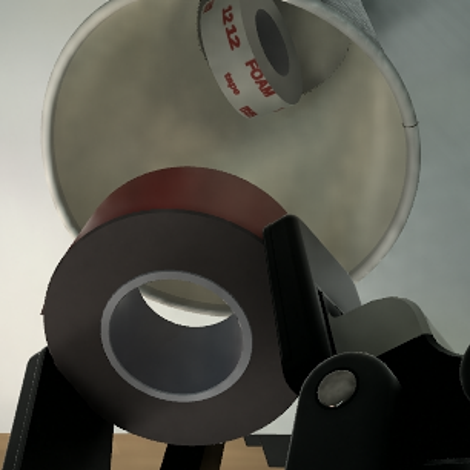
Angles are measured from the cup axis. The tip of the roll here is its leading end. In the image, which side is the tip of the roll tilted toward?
Left
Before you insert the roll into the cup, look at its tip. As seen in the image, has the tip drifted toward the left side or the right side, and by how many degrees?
The left side, 2 degrees
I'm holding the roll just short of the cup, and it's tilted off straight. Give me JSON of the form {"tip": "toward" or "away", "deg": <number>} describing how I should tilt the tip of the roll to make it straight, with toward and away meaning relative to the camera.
{"tip": "toward", "deg": 10}
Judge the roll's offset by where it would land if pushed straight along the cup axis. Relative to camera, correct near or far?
Near
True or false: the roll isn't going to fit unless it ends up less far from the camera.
True
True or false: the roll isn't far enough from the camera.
False
